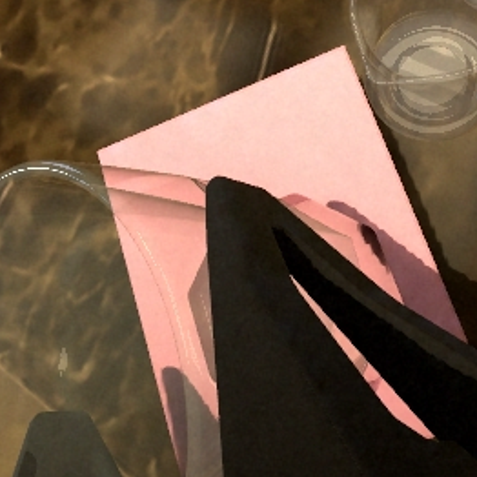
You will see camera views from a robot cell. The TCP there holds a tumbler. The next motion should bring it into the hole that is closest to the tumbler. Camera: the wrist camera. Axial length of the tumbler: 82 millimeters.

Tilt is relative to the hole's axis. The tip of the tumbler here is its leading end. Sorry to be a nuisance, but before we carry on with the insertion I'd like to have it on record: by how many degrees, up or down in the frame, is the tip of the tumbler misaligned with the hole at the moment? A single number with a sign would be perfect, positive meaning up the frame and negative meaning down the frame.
+3°
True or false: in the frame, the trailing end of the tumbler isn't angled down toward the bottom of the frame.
False
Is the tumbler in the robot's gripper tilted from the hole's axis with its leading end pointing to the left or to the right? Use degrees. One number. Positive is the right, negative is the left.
20
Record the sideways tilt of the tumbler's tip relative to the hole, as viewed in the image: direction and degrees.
Right, 20°
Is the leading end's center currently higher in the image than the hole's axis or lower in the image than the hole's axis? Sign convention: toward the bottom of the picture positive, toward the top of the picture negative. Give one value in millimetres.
-2.1
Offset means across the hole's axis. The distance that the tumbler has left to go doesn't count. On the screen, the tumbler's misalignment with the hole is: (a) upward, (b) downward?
(a) upward
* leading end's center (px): (282, 309)
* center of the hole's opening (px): (291, 305)
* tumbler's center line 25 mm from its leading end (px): (228, 325)
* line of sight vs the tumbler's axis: 35°
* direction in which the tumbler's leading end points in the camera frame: [0.60, 0.10, 0.79]
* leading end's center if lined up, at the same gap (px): (270, 316)
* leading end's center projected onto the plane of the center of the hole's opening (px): (301, 299)
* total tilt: 20°
